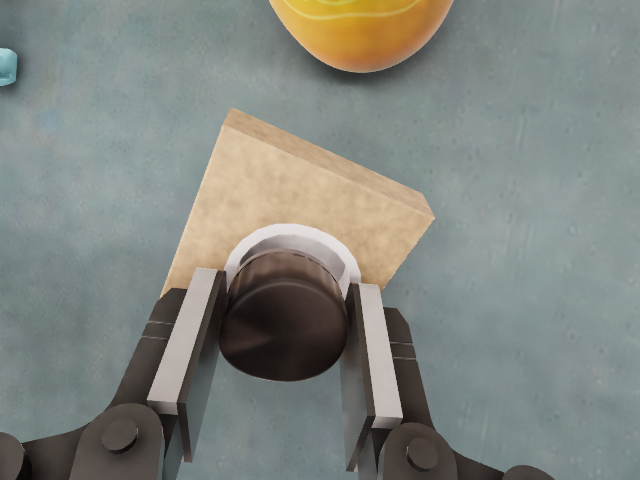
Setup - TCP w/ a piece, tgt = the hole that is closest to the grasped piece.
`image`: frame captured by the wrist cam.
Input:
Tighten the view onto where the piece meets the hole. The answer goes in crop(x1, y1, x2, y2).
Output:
crop(180, 190, 400, 410)
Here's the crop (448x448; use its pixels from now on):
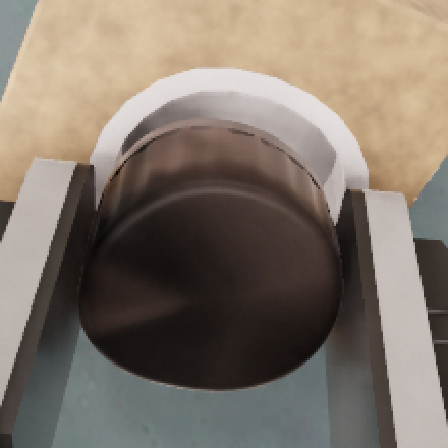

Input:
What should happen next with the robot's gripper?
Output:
Swing the piece's tail end 11° away from the camera, pivoting on its leading end. Move the piece 1.7 mm right and 0.7 mm towards the camera. Then push it straight in.

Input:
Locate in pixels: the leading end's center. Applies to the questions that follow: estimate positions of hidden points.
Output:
(212, 224)

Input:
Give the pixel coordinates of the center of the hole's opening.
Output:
(226, 192)

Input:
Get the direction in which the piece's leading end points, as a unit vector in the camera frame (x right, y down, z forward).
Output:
[-0.06, -0.38, 0.92]

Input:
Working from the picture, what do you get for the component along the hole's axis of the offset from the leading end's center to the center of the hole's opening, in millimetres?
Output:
6.1 mm

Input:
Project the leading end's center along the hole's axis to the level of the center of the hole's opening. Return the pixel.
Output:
(213, 195)
